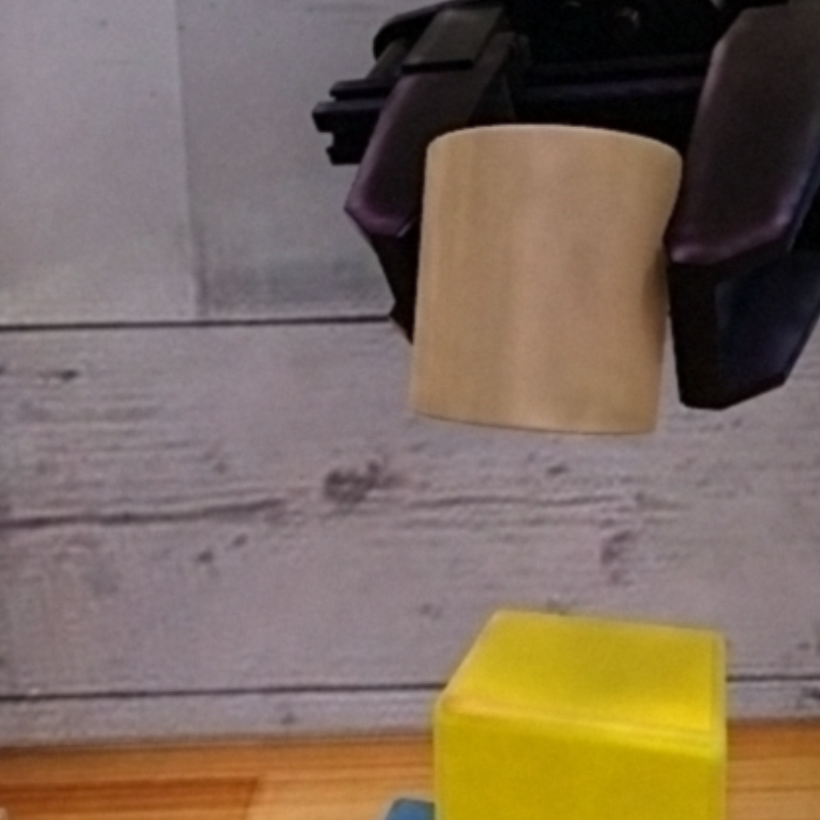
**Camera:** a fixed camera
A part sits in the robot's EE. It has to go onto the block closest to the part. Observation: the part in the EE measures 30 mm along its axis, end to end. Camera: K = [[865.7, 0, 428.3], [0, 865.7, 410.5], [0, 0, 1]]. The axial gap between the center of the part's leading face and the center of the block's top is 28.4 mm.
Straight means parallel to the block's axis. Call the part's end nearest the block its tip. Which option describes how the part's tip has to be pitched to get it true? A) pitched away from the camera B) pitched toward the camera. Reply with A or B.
A
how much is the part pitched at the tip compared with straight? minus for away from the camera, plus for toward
+5°
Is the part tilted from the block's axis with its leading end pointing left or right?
Left
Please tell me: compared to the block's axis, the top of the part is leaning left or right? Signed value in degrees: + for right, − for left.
5
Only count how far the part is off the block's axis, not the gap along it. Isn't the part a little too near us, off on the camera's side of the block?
No
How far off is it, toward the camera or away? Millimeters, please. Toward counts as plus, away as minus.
-2.1 mm
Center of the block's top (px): [590, 661]
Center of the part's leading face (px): [530, 419]
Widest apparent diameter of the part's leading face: 247 px
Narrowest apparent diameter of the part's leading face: 22 px
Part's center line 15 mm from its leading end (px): [541, 288]
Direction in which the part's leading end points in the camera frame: [-0.07, 0.99, 0.09]
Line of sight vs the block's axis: 65°
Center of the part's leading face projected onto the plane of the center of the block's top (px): [531, 651]
